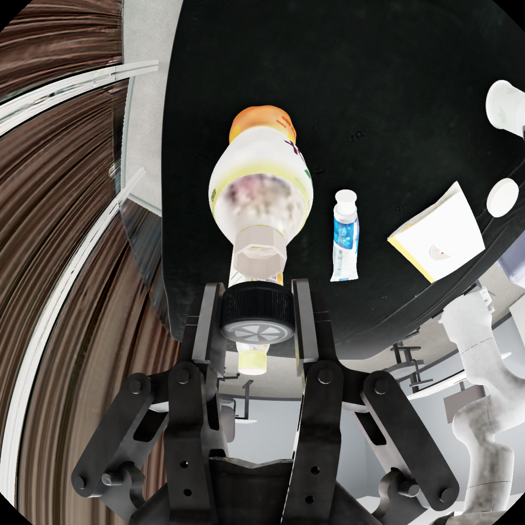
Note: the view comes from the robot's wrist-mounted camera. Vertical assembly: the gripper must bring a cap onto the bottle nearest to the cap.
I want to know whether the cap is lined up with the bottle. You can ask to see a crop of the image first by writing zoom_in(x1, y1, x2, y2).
zoom_in(200, 230, 350, 380)
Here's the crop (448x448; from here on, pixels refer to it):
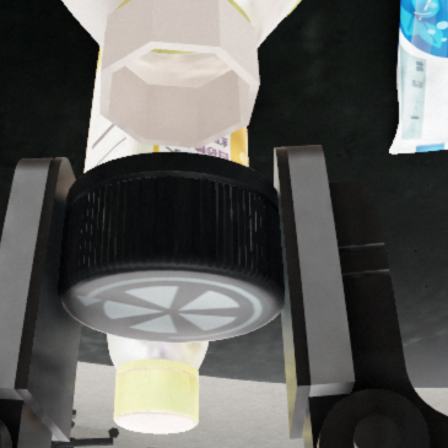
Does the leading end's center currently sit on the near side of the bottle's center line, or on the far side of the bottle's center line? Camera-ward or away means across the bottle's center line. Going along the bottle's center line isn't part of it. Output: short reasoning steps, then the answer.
Leading end at (173, 208), bottle at (178, 99)
Gap along the axis ≈ 16.1 mm
Pushed straight on, it lands at (176, 124)
Its miss has a component of 24.9 px to the far side
Scale that way ≈ 4.09 px/mm
Offset = 24.9 / 4.09 = 6.1 mm
Final answer: Far side
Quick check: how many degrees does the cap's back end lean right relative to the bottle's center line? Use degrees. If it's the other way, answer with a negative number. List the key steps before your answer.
Leading end at (173, 208)
10 mm back along its center line: (172, 270)
If it were straight, that would be at (171, 268)
The difference has a component of 0.5 px right
At about 7.13 px/mm, that's 0.5 / 7.13 = 0.1 mm
Its back end leans asin(0.1 / 10) = 1° that way, so its leading end points left
Final answer: 1
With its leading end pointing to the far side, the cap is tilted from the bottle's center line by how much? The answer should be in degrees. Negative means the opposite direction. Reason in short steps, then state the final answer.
If it were straight, the cap would be seen about 57° from end-on
It's seen about 62° from end-on
Its back end leans 62 - 57 = 5° to the far side, so its leading end points to the near side
Final answer: -5
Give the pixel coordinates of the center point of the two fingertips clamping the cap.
(174, 222)
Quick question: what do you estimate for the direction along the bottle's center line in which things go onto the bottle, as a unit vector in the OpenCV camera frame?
[0.01, -0.75, 0.66]
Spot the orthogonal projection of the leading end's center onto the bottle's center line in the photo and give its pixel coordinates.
(175, 185)
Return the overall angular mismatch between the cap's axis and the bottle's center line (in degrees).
4
